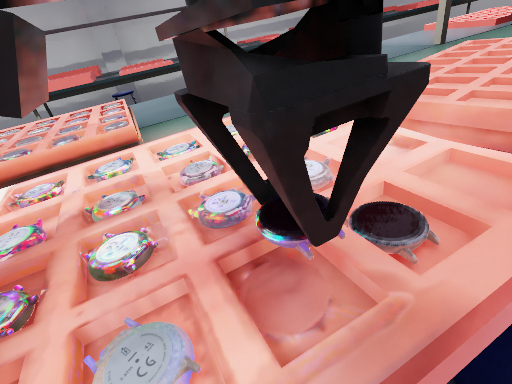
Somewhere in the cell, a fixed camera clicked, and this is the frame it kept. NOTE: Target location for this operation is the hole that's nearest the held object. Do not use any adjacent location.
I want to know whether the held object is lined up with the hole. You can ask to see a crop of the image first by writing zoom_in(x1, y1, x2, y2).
zoom_in(160, 74, 470, 384)
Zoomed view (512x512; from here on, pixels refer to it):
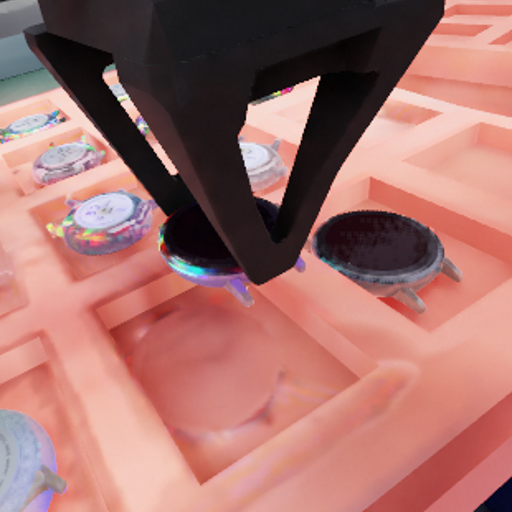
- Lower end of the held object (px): (225, 252)
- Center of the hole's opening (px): (219, 334)
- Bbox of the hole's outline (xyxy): [95, 243, 380, 490]
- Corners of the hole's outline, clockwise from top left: (95, 309), (229, 243), (380, 366), (201, 490)
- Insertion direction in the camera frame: [0.17, 0.84, 0.51]
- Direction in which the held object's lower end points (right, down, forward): [0.19, 0.83, 0.52]
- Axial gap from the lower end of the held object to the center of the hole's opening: 10.9 mm
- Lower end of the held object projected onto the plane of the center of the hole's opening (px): (228, 276)
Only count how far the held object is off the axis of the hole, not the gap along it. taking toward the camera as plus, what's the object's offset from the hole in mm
-25.1 mm
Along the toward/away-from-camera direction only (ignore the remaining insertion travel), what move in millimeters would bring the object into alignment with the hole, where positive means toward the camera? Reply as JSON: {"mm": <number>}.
{"mm": 25.1}
